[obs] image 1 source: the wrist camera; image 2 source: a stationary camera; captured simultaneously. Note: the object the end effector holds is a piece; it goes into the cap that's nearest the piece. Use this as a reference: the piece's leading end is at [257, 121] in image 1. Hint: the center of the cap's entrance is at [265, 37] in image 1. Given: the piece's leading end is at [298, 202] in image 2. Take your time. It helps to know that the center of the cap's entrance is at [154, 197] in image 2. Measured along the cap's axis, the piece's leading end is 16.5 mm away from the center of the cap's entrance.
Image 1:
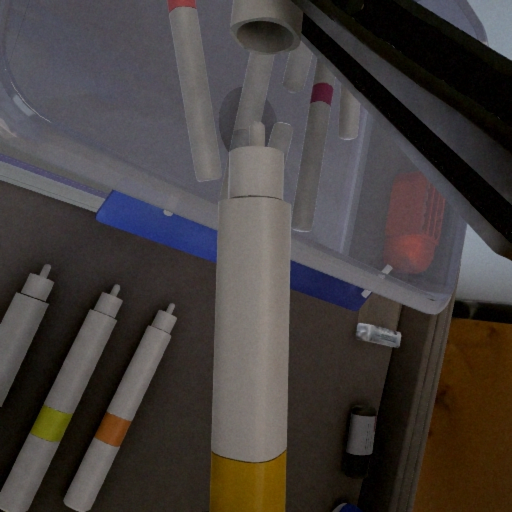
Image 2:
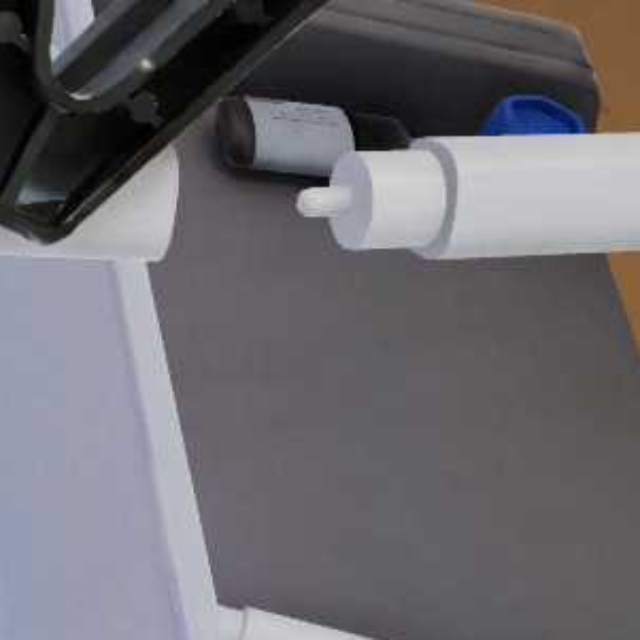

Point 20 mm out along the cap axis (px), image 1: [254, 139]
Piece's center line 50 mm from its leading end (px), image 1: [250, 390]
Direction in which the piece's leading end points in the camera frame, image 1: [0.02, -1.00, 0.06]
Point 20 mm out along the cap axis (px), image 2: [326, 206]
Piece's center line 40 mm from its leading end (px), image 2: [613, 192]
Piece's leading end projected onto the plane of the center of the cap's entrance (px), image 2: [154, 194]
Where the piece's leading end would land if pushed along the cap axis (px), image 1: [266, 37]
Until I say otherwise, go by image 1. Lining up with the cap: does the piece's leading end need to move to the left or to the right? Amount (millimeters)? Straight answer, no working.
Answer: 0 mm
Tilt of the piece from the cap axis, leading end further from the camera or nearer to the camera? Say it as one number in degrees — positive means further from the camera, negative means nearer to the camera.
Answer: 0.2
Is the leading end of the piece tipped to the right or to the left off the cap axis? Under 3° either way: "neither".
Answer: Left
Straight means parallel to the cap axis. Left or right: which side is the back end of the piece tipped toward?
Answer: Right
